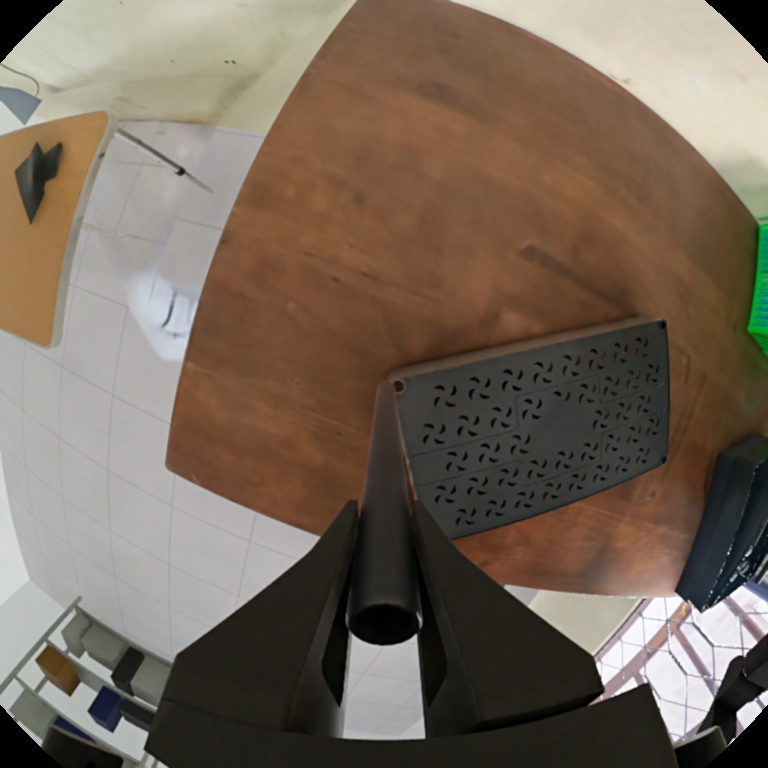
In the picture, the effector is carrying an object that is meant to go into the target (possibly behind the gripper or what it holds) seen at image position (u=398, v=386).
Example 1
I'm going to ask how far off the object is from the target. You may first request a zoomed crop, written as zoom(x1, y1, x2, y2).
zoom(350, 340, 450, 440)
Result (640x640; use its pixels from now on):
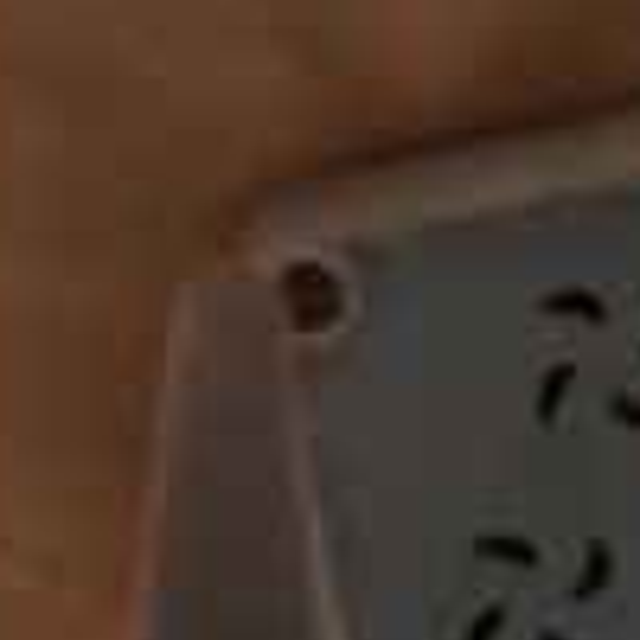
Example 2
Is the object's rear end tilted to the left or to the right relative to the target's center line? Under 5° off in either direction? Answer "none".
none
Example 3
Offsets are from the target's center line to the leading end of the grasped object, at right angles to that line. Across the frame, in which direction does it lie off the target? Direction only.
left
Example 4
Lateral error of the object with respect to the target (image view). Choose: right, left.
Left
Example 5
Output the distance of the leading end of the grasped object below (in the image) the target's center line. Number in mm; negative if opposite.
-6.7
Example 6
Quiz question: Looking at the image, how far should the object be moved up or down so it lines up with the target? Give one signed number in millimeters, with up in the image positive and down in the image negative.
-6.7 mm
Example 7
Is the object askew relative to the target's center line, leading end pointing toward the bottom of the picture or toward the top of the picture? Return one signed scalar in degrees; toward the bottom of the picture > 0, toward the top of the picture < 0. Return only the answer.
+1
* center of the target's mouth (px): (308, 298)
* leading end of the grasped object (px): (230, 299)
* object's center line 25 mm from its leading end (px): (229, 332)
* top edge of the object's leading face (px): (230, 258)
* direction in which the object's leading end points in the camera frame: [0.01, -0.17, 0.99]
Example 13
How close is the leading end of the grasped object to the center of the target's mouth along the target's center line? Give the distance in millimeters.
Hard to tell when looking along the axis: about 23 to 61 mm. A look from the side would help.
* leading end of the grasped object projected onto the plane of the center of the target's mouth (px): (225, 258)
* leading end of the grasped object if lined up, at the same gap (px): (322, 343)
